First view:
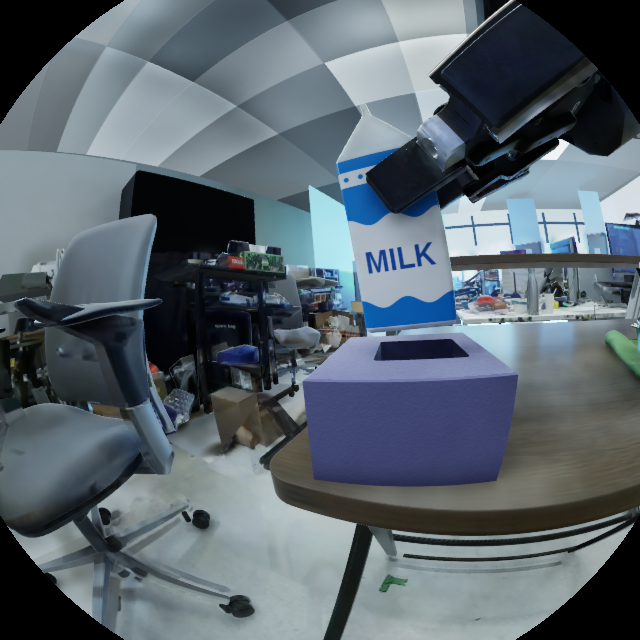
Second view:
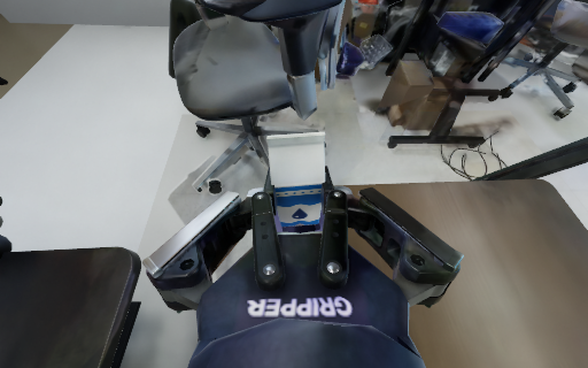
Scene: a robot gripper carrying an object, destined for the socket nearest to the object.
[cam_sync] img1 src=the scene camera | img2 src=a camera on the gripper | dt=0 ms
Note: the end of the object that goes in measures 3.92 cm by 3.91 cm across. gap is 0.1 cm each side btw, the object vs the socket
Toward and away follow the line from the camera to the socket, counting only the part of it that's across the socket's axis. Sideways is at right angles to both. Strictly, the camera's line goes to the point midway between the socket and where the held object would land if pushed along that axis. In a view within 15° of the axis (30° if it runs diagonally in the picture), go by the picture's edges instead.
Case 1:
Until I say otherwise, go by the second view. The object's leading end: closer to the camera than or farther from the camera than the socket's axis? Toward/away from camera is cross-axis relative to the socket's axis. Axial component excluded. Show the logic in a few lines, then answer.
The second view: bottom at [299, 209], socket at [298, 215]
The first view: bottom at [414, 323], socket at [419, 348]
Let g be the gap along the axis, d the offset away from the second view's camera, and s the offset to the right in the second view
s ≈ -0.4 mm
In the second view it looks 6.3 mm out along the axis: 0.37 g + 0.93 d = 6.3
In the first view it looks 11.9 mm out along the axis: 0.98 g + 0.06 d + 0.21 s = 11.9
Solving: g = 12.1 mm, d = 2.0 mm
Answer: Farther
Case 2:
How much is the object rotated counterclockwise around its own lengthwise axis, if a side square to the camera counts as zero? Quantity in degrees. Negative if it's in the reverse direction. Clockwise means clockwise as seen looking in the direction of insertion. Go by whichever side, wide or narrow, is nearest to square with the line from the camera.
+2
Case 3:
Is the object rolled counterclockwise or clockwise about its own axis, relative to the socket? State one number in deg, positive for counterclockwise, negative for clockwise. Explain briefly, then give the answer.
Across its bottom, its midline runs from [281, 210] to [316, 208]
Matched to the socket, that would run from [281, 212] to [316, 205]
So it's rolled about 8° clockwise
Answer: -8
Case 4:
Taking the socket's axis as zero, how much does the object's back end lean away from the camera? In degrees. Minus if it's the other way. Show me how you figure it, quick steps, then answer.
If it were straight, the object would be seen about 23° from end-on
It's seen about 26° from end-on
Its back end leans 26 - 23 = 3° farther from the camera, so its bottom points closer to the camera
Answer: +3
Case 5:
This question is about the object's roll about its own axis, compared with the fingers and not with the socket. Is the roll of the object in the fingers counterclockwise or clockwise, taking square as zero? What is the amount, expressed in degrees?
3° counterclockwise
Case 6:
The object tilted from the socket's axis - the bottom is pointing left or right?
Right
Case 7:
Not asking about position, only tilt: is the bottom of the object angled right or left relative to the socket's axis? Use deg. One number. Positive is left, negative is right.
-4
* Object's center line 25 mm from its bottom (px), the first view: [407, 271]
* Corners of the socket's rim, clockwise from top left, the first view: [380, 341], [451, 338], [470, 356], [373, 360]
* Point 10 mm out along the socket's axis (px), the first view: [418, 327]
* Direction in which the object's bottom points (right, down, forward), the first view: [0.17, 0.98, 0.12]
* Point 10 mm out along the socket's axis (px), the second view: [299, 211]
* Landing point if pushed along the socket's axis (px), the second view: [298, 213]
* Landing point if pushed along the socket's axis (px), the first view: [415, 348]
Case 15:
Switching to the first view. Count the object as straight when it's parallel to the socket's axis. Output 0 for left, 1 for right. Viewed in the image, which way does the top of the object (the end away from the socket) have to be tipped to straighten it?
1
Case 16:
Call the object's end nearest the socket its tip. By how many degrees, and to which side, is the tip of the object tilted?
4° to the right
